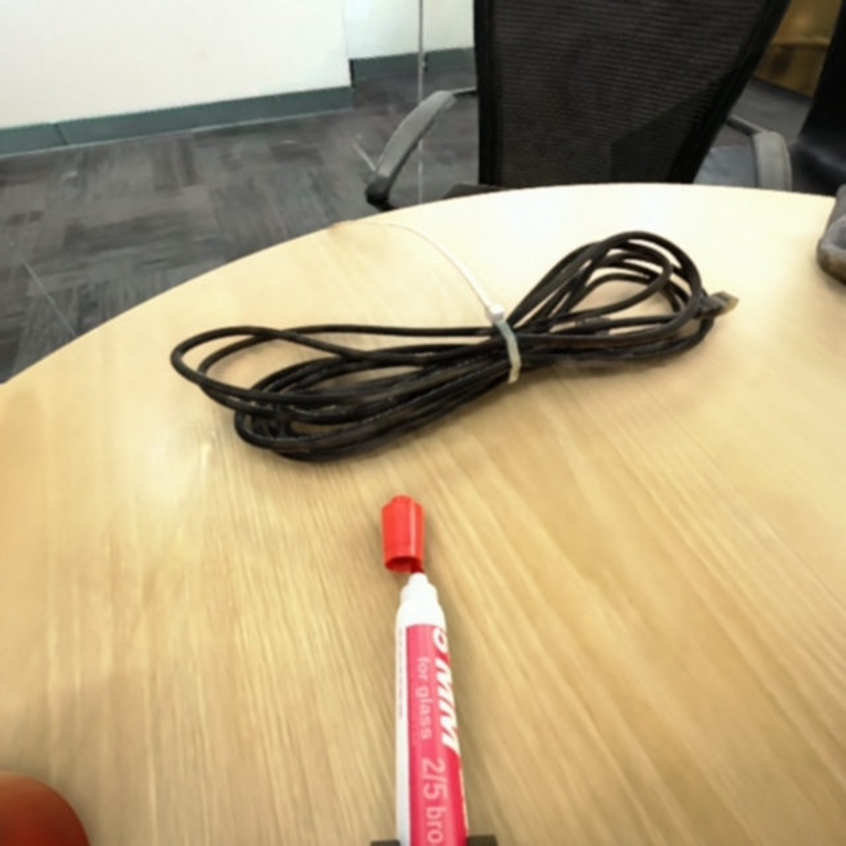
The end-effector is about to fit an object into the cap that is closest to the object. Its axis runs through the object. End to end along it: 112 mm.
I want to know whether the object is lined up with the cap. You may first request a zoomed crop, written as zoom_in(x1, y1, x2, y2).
zoom_in(350, 530, 500, 680)
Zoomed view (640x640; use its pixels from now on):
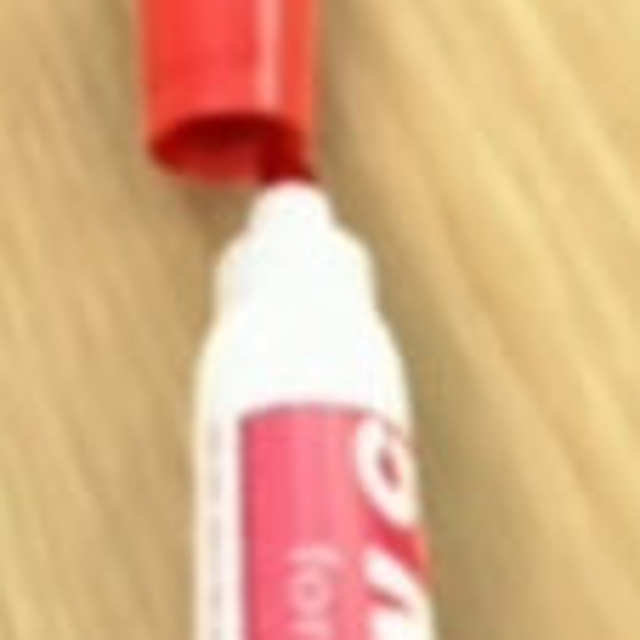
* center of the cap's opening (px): (226, 146)
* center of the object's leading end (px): (279, 148)
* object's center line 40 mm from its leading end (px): (301, 577)
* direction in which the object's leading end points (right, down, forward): [-0.05, -0.54, 0.84]
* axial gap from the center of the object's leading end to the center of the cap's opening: 2 mm
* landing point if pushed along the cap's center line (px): (278, 128)
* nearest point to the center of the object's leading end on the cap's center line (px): (226, 166)

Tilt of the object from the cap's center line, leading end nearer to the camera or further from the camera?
further

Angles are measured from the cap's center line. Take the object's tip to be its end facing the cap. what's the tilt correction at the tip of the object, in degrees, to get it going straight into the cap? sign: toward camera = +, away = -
+16°

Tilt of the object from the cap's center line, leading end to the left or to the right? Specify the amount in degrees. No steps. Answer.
0°
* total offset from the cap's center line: 6 mm
